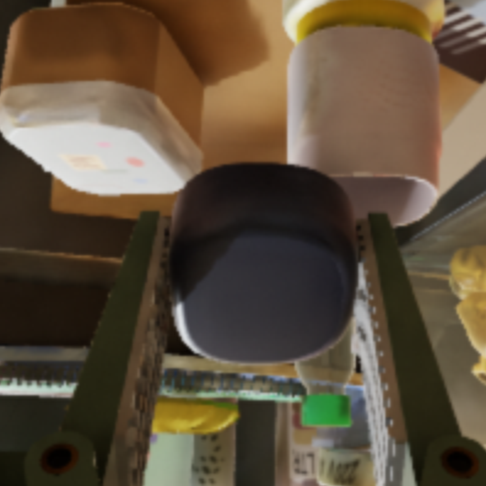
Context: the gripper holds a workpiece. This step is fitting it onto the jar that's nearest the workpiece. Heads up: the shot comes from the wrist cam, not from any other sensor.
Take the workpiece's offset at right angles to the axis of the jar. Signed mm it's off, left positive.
26 mm
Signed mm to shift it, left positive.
-26 mm
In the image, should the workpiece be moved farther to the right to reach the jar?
Yes
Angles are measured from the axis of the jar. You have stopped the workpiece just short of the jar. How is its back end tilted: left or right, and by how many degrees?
Right, 3°
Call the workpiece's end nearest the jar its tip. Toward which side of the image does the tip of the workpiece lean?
Left
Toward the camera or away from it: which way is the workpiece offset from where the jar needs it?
Toward
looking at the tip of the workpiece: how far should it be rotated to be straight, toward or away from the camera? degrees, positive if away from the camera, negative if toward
-24°
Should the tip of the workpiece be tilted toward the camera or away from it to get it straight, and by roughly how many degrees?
Toward the camera, 24°
